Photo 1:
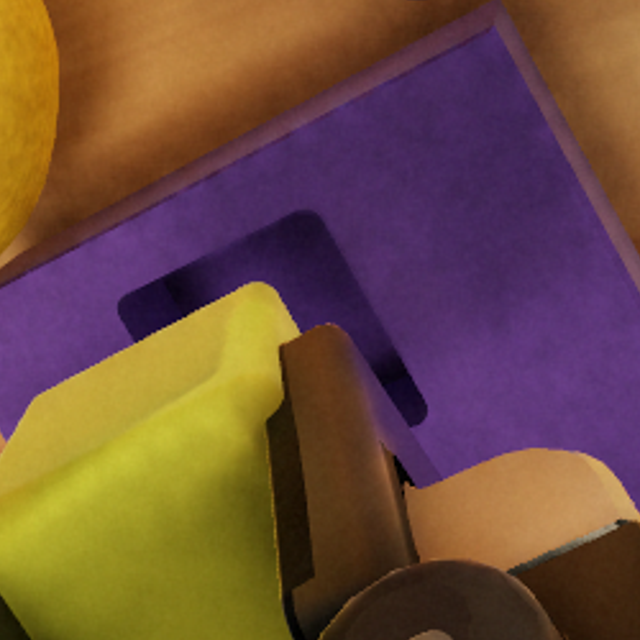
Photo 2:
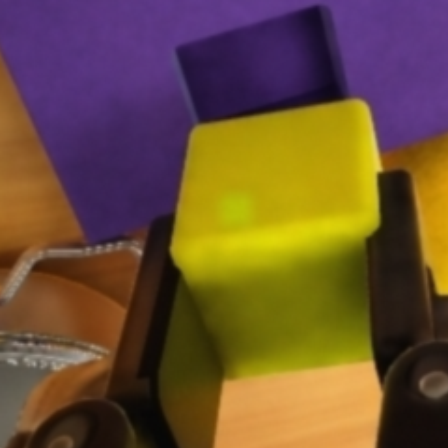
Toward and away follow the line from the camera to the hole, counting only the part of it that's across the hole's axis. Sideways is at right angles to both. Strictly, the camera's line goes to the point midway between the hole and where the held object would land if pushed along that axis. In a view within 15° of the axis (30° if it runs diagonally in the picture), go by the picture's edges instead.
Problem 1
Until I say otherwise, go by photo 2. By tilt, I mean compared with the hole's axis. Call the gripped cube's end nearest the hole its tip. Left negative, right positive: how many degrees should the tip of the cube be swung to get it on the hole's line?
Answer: -13°
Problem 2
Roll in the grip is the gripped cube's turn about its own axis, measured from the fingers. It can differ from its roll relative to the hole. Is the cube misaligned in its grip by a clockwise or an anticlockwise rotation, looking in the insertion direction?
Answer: Clockwise
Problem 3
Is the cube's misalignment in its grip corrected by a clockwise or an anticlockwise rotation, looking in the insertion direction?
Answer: Anticlockwise
